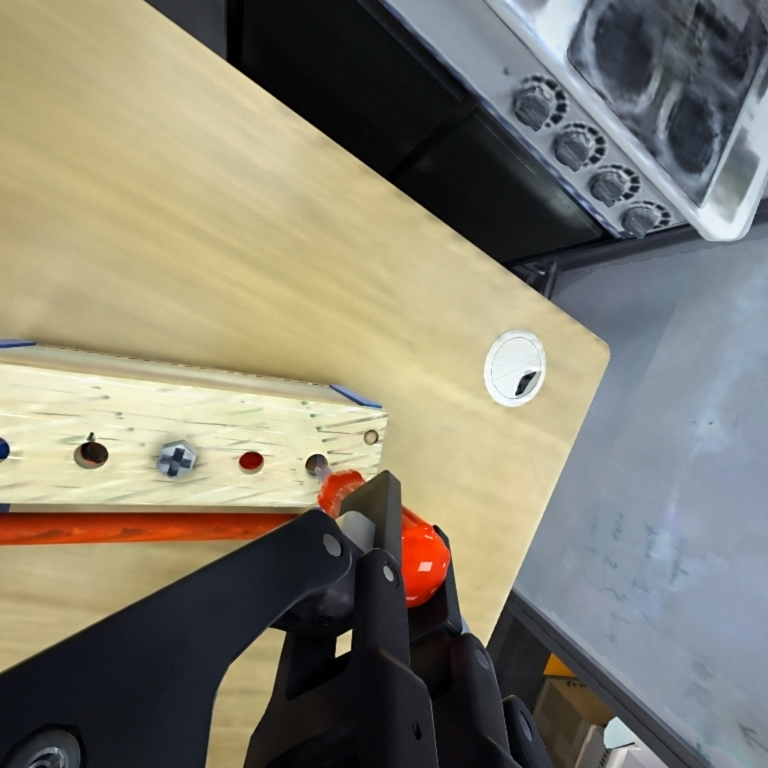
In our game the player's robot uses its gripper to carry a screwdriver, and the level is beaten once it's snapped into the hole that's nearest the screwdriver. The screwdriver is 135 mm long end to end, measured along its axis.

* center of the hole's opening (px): (316, 464)
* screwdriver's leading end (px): (319, 469)
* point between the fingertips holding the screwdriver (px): (392, 517)
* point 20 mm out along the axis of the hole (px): (323, 475)
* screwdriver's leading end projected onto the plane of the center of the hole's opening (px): (314, 461)
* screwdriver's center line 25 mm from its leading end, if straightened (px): (329, 484)

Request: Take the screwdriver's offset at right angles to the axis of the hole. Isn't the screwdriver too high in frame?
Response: Yes

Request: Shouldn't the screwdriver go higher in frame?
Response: No

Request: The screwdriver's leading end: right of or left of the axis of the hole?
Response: left

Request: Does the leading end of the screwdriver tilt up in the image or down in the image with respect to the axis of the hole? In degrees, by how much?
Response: down, 7.6°
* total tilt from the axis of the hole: 7.6°
